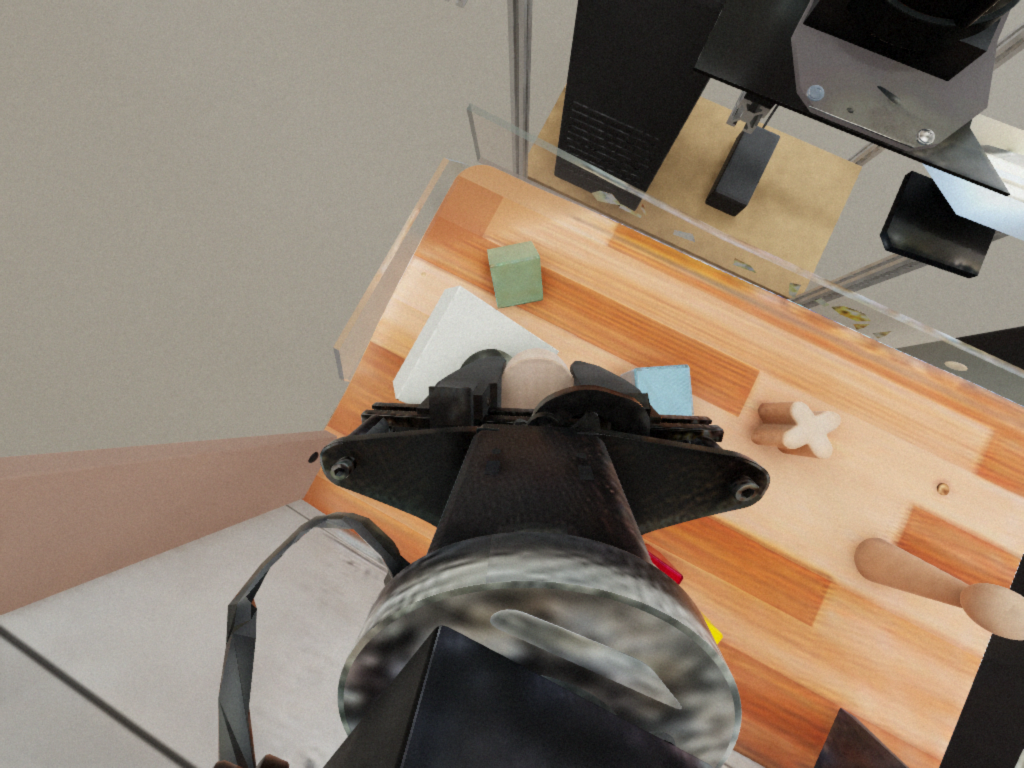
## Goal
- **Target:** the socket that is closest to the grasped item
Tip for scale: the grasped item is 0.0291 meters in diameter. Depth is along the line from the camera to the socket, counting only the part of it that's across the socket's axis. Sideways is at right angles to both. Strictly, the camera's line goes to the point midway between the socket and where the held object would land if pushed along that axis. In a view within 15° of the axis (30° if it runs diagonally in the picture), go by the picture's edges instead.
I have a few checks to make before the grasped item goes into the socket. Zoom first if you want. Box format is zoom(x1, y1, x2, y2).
zoom(410, 240, 670, 500)
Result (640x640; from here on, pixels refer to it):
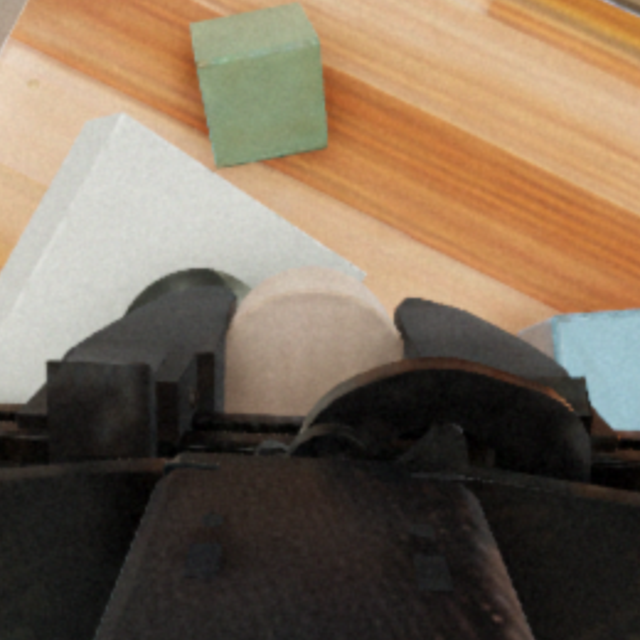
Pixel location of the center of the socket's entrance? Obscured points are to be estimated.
x=196, y=351
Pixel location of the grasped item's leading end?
x=310, y=348
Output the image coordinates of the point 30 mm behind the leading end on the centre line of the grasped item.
x=311, y=392
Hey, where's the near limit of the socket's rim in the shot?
x=125, y=312
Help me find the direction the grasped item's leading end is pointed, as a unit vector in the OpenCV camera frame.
[0.06, -0.21, 0.98]
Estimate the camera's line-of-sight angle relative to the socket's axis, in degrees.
21°
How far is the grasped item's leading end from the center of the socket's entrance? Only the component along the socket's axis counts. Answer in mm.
9.1 mm
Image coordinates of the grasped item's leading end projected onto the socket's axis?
x=213, y=363
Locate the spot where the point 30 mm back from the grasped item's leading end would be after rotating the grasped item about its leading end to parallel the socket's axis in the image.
x=399, y=392
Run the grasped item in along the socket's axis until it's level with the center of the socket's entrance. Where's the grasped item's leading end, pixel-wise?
x=289, y=338
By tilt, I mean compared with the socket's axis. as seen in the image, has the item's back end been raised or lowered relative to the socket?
it's been lowered.
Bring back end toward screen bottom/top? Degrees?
Toward screen top, 12°
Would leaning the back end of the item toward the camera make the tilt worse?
Yes
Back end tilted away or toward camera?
toward
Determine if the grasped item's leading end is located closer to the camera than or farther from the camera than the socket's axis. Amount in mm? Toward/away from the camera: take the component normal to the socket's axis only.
farther, 14.6 mm
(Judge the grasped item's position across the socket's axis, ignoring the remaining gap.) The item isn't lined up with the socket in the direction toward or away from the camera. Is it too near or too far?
Too far
